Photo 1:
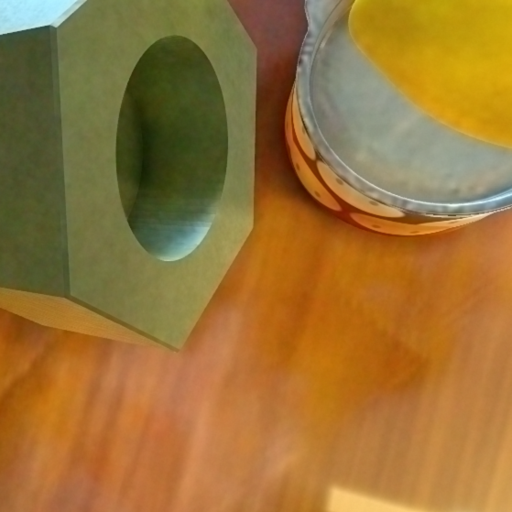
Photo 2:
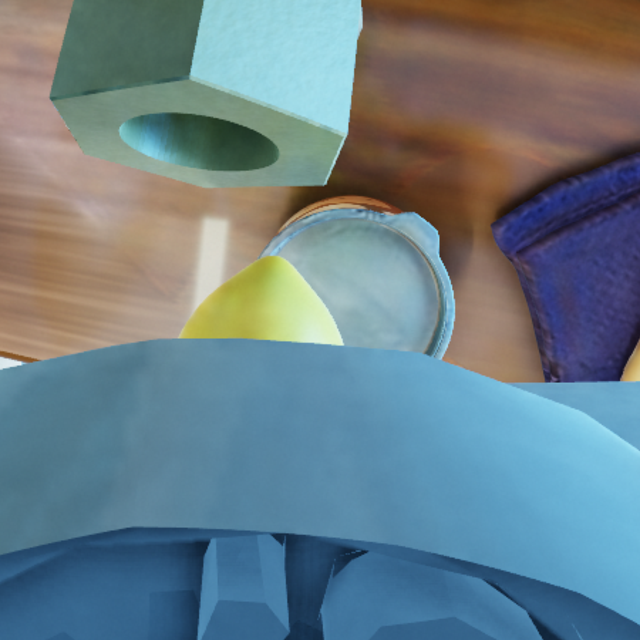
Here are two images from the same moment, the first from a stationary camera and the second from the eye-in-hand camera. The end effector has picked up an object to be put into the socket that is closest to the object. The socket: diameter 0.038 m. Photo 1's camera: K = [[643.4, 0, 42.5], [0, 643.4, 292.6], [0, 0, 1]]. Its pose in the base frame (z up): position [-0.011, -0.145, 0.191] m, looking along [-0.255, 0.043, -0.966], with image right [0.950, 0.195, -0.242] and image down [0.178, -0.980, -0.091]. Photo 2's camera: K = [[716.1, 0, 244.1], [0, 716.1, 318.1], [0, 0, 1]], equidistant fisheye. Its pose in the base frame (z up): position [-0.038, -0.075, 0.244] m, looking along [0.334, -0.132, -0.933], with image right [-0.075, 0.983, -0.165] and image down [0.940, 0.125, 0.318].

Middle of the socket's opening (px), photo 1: (178, 151)
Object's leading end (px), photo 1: (349, 21)
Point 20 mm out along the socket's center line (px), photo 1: (294, 149)
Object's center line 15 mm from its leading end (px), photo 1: (464, 6)
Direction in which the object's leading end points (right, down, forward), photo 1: [-0.77, -0.13, 0.62]
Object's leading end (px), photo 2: (275, 255)
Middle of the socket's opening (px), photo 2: (199, 144)
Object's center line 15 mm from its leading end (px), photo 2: (266, 321)
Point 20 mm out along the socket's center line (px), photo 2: (185, 226)
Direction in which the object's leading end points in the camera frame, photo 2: [0.13, -0.99, 0.07]
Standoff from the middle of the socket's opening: 24 mm
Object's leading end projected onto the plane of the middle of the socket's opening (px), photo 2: (288, 156)
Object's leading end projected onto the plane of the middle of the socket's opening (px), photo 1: (206, 42)
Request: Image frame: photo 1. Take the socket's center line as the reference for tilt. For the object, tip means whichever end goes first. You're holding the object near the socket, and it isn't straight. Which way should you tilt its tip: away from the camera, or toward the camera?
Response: away
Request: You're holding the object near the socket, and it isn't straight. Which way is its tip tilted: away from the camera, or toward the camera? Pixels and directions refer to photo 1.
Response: toward
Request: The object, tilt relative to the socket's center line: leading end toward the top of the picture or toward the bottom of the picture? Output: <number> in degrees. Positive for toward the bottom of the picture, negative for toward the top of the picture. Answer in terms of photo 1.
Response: -1
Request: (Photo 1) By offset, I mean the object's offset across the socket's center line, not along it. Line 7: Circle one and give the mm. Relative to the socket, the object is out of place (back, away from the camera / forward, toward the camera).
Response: Back, away from the camera, 11 mm
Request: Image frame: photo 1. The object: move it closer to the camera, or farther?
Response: Closer
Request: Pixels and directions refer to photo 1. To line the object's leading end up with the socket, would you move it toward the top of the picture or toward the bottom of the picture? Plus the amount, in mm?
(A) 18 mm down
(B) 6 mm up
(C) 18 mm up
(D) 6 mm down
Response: A
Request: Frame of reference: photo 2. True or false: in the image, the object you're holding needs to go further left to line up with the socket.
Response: True
